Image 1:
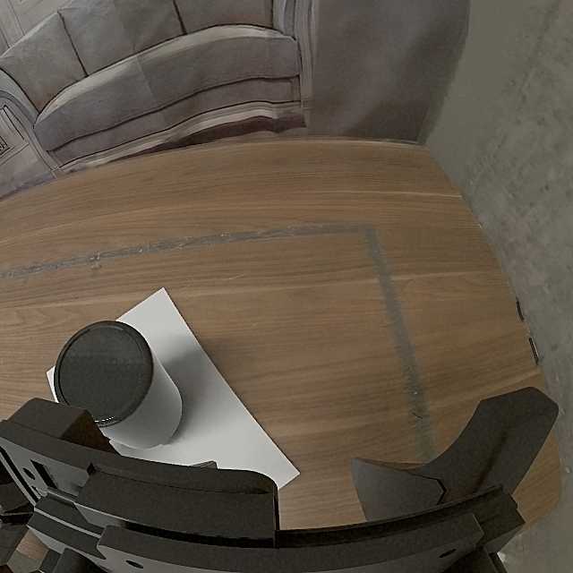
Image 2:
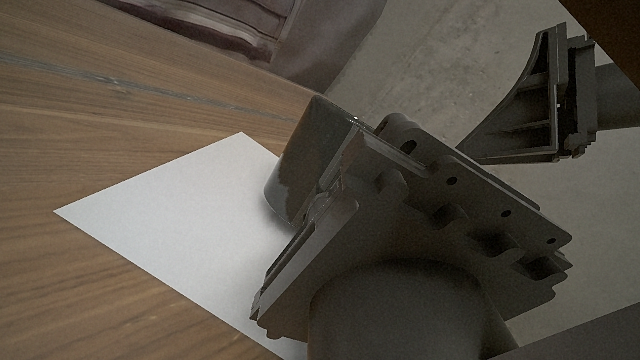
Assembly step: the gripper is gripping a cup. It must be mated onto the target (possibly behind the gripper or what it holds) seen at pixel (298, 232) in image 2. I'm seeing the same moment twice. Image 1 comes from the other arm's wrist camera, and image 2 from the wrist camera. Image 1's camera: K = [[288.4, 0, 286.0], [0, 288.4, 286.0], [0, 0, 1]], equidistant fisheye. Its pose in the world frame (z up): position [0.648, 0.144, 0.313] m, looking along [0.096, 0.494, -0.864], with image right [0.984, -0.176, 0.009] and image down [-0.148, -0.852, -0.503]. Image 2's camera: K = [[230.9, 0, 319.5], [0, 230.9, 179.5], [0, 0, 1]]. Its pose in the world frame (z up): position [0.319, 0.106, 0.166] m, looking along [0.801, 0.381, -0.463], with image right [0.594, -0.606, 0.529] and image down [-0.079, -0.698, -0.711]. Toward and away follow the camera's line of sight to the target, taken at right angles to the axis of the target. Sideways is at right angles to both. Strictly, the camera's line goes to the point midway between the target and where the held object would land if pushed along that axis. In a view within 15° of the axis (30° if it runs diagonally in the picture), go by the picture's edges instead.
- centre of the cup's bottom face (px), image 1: (141, 407)
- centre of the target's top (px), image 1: (144, 424)
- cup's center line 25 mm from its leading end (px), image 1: (133, 400)
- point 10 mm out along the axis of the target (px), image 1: (140, 424)
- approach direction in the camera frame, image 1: [-0.01, 0.50, 0.86]
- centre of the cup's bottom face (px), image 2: (303, 206)
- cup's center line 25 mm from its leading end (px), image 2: (314, 187)
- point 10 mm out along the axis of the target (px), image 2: (302, 226)
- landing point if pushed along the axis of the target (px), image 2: (294, 218)
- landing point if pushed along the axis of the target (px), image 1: (149, 410)
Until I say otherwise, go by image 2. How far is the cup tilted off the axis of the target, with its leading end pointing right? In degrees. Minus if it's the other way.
5
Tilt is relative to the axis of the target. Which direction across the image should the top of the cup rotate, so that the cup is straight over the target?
Right
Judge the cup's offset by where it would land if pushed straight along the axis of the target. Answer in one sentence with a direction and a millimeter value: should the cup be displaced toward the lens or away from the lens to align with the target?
It should be displaced 13.7 mm toward the lens.
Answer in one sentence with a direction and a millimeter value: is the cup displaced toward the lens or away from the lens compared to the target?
It is displaced 13.7 mm away from the lens.
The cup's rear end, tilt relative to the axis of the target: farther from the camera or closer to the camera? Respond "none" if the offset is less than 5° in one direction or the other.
farther
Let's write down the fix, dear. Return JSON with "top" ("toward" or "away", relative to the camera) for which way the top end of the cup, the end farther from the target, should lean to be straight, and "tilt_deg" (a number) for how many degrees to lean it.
{"top": "toward", "tilt_deg": 9}
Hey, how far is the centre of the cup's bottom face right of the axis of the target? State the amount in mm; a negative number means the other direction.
-12.5
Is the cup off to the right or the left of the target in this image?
The left
